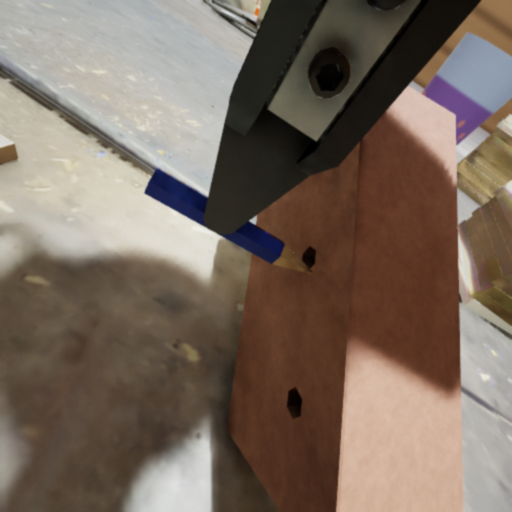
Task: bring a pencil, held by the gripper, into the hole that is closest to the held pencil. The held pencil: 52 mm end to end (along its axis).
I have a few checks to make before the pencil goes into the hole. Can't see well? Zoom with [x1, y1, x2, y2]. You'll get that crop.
[210, 190, 350, 330]
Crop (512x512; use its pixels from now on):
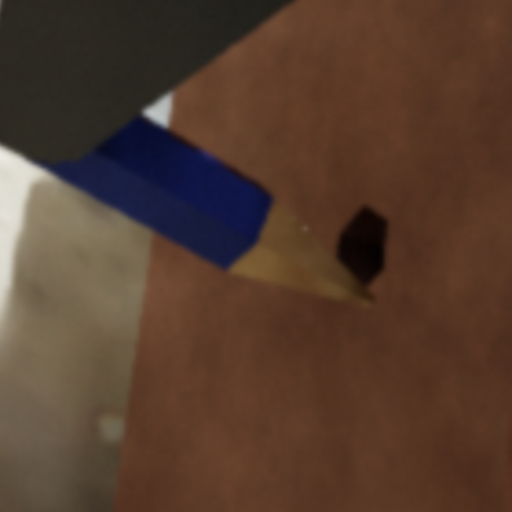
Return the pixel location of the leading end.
(370, 300)
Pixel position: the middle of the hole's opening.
(360, 251)
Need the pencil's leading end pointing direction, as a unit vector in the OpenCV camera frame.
[0.83, 0.46, 0.33]
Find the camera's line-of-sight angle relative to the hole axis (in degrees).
58
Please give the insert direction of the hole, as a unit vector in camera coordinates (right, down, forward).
[0.91, 0.20, 0.36]
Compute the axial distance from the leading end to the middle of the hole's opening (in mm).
2.4
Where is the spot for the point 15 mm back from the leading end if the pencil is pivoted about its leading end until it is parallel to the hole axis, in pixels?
(212, 266)
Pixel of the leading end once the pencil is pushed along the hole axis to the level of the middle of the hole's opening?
(394, 305)
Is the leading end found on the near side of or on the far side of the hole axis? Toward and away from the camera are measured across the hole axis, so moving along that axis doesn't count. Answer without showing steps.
Near side
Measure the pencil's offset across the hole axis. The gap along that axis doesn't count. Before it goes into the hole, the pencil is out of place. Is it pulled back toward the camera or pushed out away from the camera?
Pulled back
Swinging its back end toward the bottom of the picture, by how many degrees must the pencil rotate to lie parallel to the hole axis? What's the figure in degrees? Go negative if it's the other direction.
15
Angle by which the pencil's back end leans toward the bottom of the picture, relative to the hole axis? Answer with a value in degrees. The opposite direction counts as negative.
-15
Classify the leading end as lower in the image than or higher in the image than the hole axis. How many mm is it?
4.1 mm lower
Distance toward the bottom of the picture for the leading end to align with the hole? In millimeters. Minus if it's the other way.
-4.1
